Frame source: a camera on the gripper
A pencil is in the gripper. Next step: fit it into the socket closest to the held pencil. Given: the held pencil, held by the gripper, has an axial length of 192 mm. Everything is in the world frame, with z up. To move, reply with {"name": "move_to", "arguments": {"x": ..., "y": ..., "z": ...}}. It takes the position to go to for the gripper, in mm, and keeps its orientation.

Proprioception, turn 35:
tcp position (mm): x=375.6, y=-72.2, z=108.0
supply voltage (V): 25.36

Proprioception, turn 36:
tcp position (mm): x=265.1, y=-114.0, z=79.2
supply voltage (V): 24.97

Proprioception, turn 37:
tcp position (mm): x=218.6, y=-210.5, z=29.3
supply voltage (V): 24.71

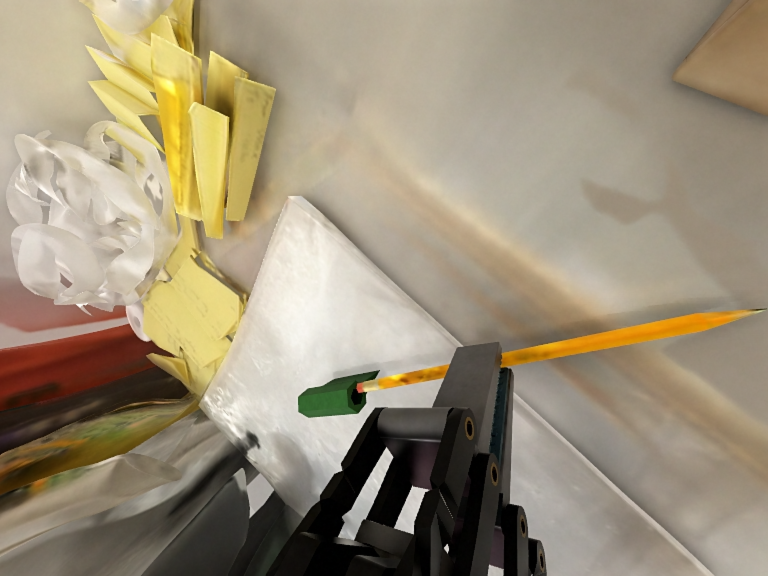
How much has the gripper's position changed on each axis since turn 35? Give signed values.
x=-157.0, y=-138.3, z=-78.7
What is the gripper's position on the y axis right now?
-210.5
